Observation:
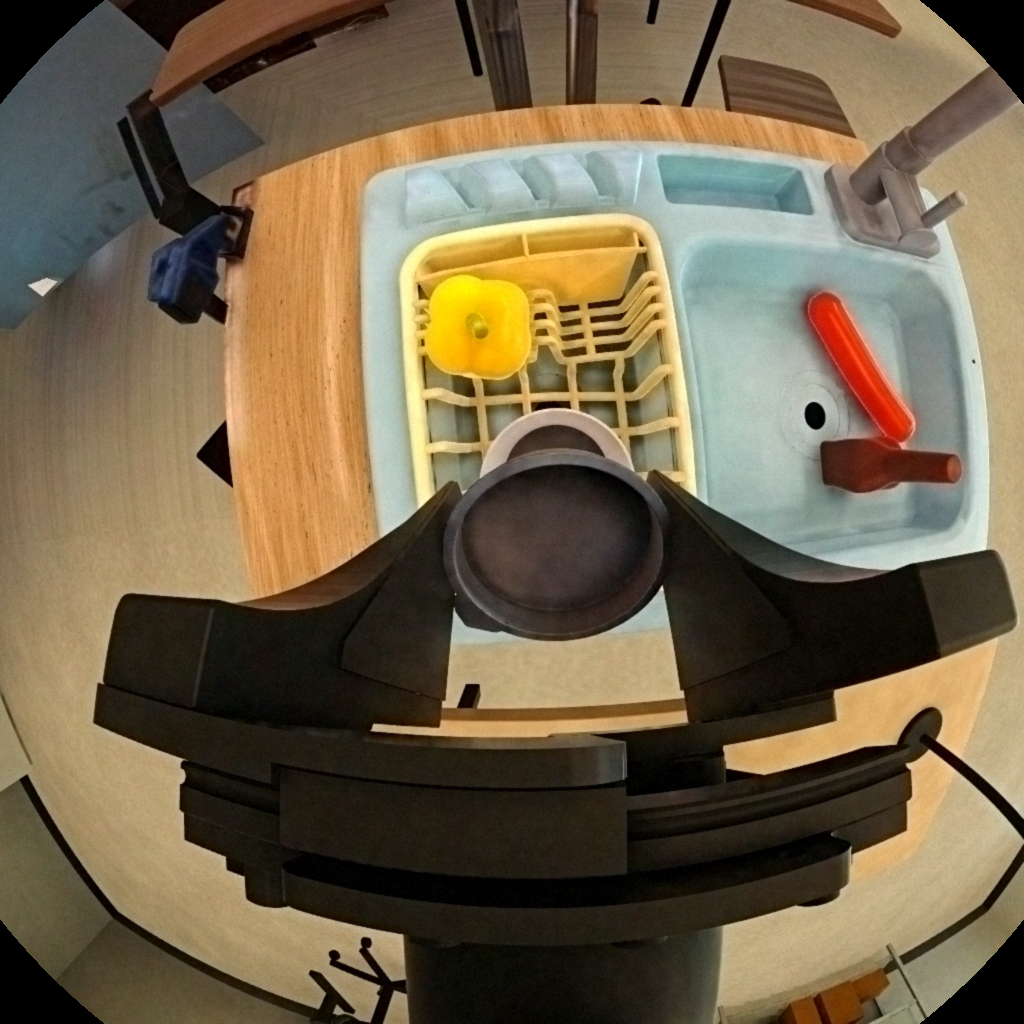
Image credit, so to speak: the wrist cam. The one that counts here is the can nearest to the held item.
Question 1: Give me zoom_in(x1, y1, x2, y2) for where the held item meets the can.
zoom_in(370, 340, 720, 690)
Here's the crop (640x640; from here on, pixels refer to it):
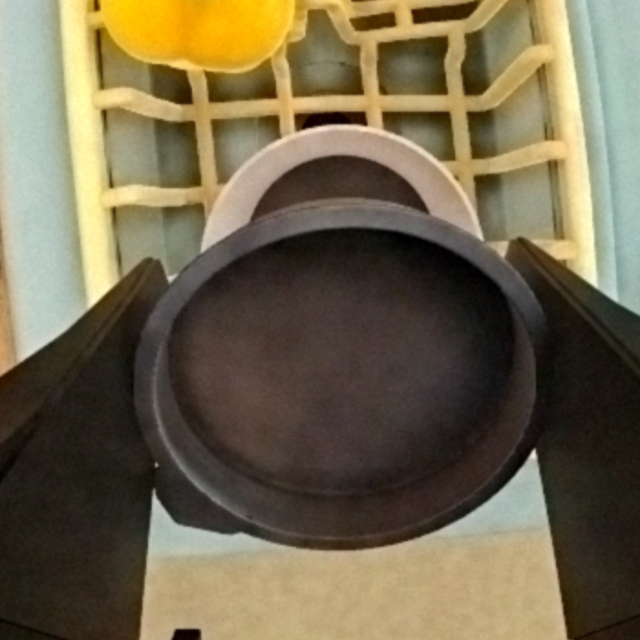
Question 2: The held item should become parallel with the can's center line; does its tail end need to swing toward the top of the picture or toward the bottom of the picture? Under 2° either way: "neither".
up
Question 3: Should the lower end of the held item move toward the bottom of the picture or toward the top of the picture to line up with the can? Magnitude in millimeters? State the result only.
12.7 mm up
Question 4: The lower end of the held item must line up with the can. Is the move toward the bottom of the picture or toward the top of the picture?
up
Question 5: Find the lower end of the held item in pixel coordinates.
x=343, y=362
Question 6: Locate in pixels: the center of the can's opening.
x=343, y=268
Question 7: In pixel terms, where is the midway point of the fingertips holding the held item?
x=329, y=261
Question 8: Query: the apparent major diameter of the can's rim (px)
278
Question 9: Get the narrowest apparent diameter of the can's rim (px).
274
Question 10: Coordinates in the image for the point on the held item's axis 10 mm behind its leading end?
x=345, y=398
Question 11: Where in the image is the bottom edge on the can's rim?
x=341, y=406
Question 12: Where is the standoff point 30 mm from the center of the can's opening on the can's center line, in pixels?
x=345, y=280
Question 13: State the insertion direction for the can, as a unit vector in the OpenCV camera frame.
[0.09, -0.12, 0.99]
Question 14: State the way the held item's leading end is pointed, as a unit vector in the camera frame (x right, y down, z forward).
[0.04, -0.51, 0.86]
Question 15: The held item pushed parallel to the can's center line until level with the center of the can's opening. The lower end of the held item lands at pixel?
x=340, y=327
